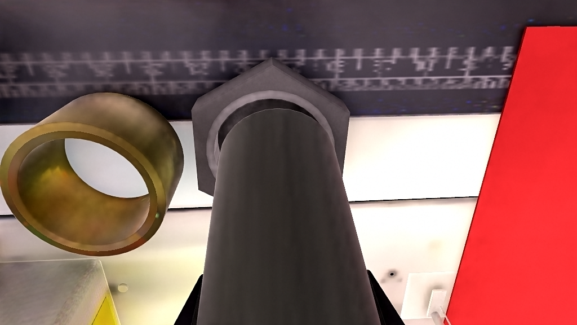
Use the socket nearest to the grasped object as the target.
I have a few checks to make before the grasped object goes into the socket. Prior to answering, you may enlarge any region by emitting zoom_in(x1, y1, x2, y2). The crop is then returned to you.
zoom_in(80, 5, 400, 325)
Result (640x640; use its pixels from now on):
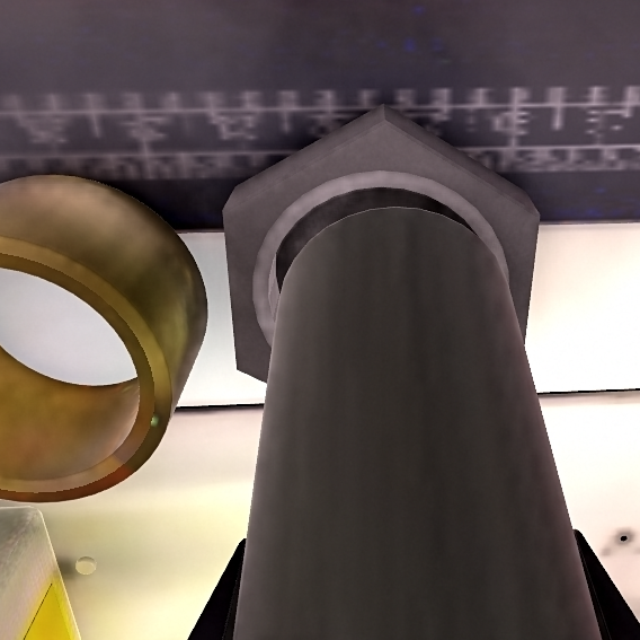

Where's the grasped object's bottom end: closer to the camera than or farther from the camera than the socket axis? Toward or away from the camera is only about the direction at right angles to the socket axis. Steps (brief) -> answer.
Leading end at (395, 309), socket at (382, 296)
Gap along the axis ≈ 7.2 mm
Pushed straight in, it lands at (394, 298)
Its miss has a component of 2.4 px farther from the camera
Scale that way ≈ 3.24 px/mm
Offset = 2.4 / 3.24 = 0.7 mm
Final answer: Farther

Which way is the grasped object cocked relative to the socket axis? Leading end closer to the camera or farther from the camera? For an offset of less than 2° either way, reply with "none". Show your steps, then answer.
Leading end at (395, 309)
50 mm back along its center line: (403, 433)
If it were straight, that would be at (402, 417)
The difference has a component of 16.5 px farther from the camera
At about 3.91 px/mm, that's 16.5 / 3.91 = 4.2 mm
Its tail end leans asin(4.2 / 50) = 5° that way, so its leading end points closer to the camera
Final answer: Closer
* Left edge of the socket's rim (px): (269, 301)
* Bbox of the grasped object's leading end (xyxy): [281, 204, 507, 399]
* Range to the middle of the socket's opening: 20.2 cm
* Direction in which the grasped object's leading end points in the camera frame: [-0.06, -0.53, 0.85]
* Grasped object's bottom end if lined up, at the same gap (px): (382, 308)
